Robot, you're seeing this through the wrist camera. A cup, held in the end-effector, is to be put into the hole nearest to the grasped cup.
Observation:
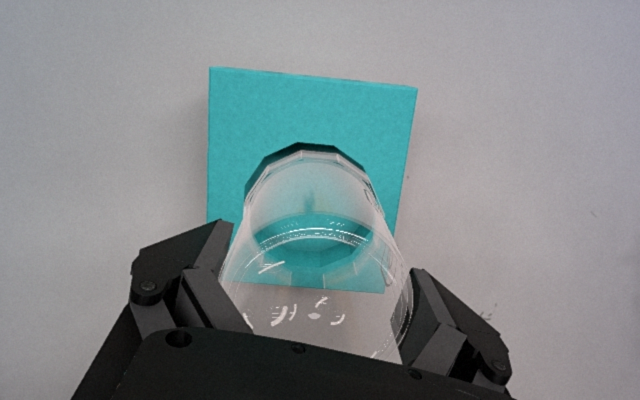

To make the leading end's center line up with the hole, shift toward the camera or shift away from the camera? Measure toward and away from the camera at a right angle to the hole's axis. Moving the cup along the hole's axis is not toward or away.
toward
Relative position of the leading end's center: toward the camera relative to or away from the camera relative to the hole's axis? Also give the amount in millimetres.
3.3 mm away
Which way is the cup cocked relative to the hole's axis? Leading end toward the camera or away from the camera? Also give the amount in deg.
0°
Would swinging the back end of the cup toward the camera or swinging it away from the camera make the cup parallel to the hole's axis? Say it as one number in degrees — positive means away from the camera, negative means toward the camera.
0
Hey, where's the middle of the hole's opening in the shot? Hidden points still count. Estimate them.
(309, 207)
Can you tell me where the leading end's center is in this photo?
(312, 215)
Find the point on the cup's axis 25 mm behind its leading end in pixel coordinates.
(313, 232)
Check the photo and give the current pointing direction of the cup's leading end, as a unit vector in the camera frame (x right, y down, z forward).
[-0.02, -0.31, 0.95]
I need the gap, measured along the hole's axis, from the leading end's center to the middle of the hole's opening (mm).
4.2
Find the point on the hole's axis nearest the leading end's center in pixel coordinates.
(309, 210)
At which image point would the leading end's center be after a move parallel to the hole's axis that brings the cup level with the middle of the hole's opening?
(312, 213)
